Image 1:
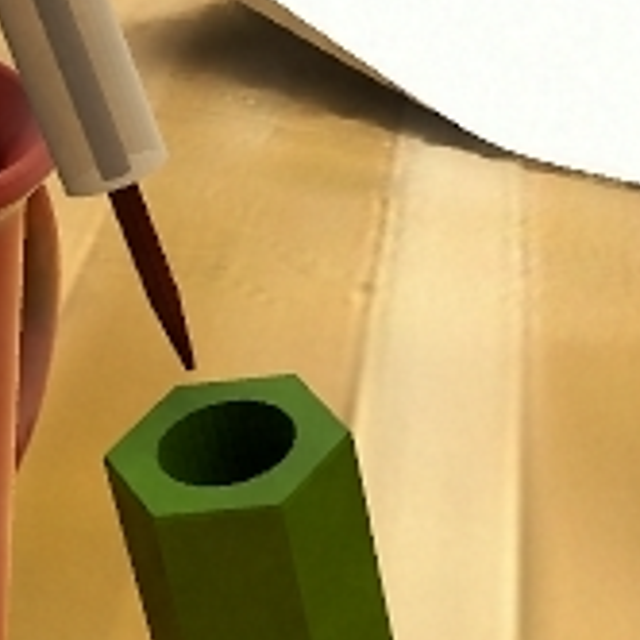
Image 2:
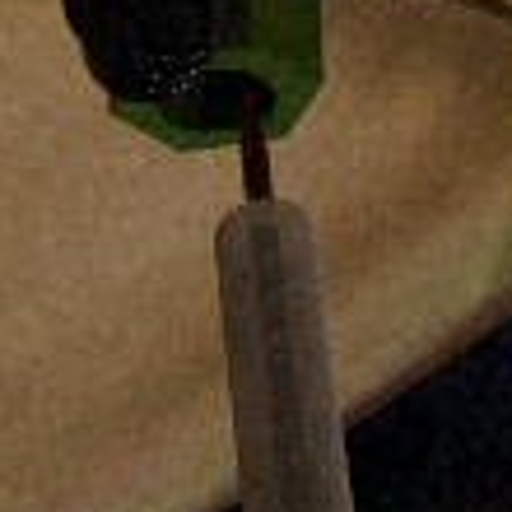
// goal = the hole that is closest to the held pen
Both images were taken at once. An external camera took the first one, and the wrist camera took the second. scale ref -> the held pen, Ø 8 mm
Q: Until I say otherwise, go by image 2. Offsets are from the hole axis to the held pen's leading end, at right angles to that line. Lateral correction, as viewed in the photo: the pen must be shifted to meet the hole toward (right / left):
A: Left
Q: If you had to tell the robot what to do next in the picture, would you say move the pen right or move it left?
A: I'd say move it left.
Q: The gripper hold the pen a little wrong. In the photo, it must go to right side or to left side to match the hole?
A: Left side
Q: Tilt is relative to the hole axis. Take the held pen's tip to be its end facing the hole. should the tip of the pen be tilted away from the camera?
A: no
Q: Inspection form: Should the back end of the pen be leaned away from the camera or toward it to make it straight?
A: The back end should be leaned 15.9° away from the camera.
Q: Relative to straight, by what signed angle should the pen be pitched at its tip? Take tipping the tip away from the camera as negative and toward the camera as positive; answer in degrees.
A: +15.9°
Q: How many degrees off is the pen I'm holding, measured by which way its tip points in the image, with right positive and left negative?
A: -3.0°
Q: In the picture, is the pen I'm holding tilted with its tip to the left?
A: Yes
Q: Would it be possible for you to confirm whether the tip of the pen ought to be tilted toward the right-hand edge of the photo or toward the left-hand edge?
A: It ought to be tilted toward the right-hand edge.
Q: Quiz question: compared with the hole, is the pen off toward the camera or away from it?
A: Toward it
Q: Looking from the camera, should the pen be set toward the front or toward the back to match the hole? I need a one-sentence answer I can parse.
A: It should be set toward the back.
